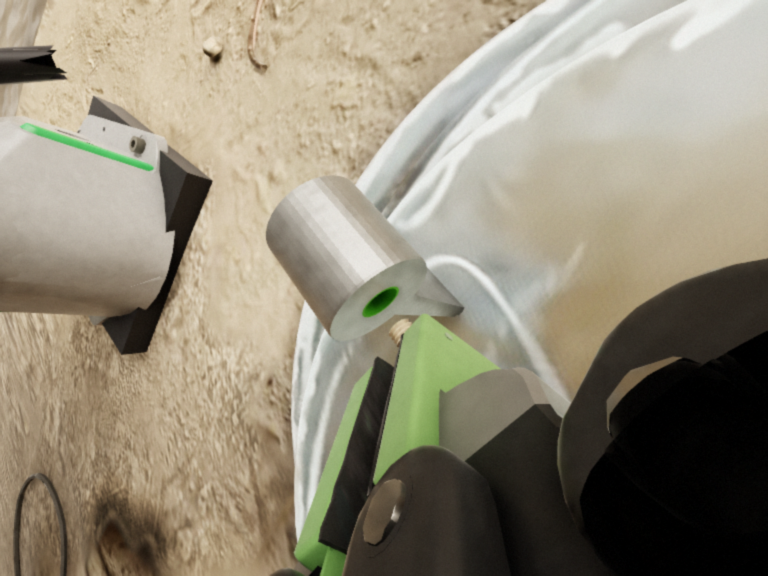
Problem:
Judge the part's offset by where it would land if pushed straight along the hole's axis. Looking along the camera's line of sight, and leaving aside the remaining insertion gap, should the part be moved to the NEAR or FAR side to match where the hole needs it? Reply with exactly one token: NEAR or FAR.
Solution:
NEAR
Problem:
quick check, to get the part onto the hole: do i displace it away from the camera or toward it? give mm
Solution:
toward the camera, 4 mm
